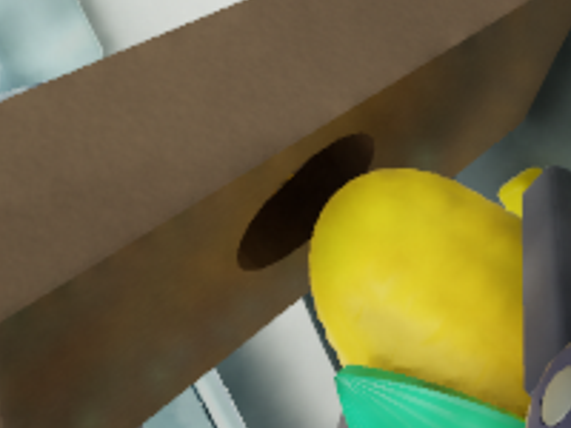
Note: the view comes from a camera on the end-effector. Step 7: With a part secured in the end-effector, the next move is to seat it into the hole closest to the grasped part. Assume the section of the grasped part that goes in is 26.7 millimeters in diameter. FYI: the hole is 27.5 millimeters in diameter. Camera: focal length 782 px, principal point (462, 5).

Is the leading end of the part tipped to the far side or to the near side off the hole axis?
near side

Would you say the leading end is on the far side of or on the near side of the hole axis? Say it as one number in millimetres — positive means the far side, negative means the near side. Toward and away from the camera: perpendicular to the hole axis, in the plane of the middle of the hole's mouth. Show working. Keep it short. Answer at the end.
Leading end at (336, 195), hole at (310, 201)
Gap along the axis ≈ 3.1 mm
Pushed straight in, it lands at (323, 182)
Its miss has a component of 4.1 px to the near side
Scale that way ≈ 2.2 px/mm
Offset = 4.1 / 2.2 = 1.9 mm
Answer: -1.9
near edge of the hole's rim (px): (285, 179)
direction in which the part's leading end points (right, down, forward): [-0.73, -0.61, 0.31]
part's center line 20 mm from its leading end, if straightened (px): (430, 288)
